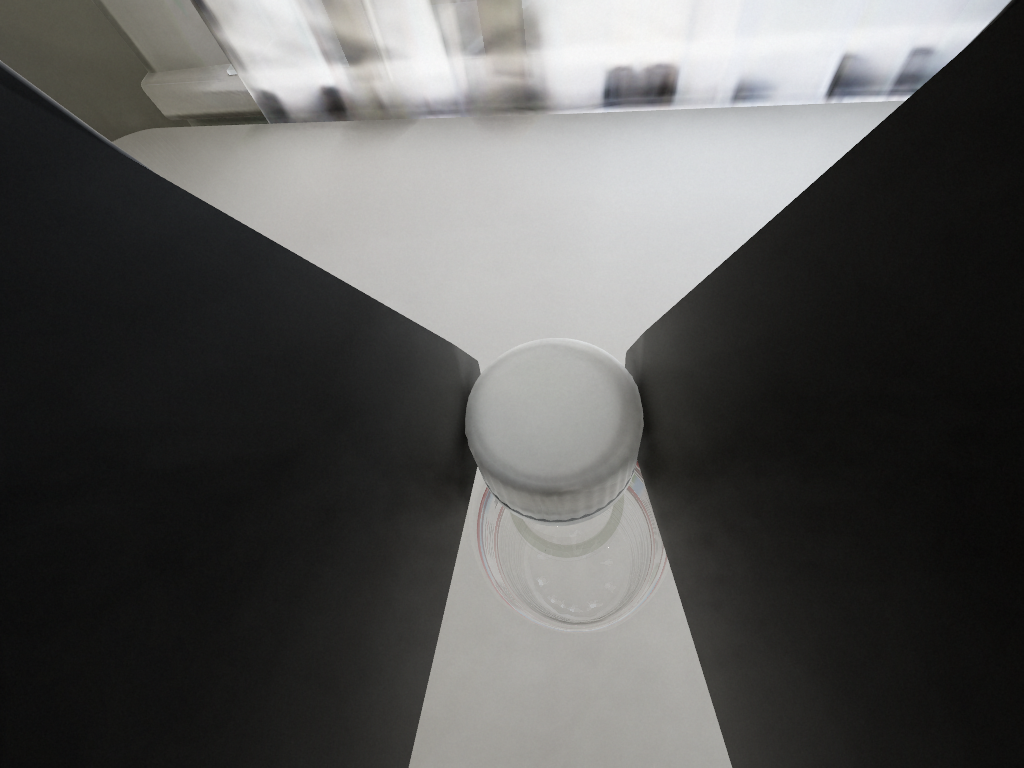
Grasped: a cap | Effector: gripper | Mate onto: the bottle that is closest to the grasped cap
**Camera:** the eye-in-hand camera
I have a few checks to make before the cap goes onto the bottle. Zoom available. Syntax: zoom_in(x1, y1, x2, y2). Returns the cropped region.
zoom_in(400, 330, 690, 620)
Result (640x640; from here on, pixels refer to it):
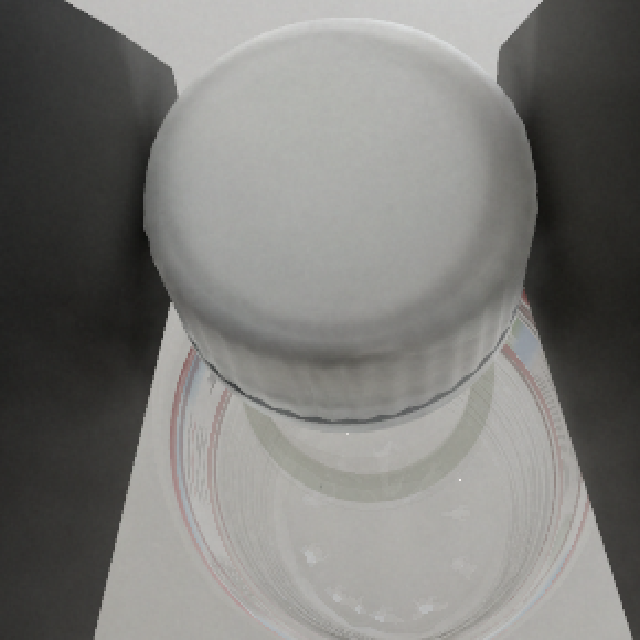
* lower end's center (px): (345, 257)
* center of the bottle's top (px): (363, 364)
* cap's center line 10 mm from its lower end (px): (338, 199)
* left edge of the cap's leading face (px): (173, 264)
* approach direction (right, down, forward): [0.14, 0.44, 0.89]
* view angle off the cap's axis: 25°
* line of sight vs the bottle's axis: 13°
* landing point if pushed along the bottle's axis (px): (361, 364)
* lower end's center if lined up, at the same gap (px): (348, 257)
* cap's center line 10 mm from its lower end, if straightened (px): (338, 213)

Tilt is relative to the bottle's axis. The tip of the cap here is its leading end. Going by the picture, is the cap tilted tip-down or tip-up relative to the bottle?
tip-down

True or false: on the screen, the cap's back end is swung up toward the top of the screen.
True

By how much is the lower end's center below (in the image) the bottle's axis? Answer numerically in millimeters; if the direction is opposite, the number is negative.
0
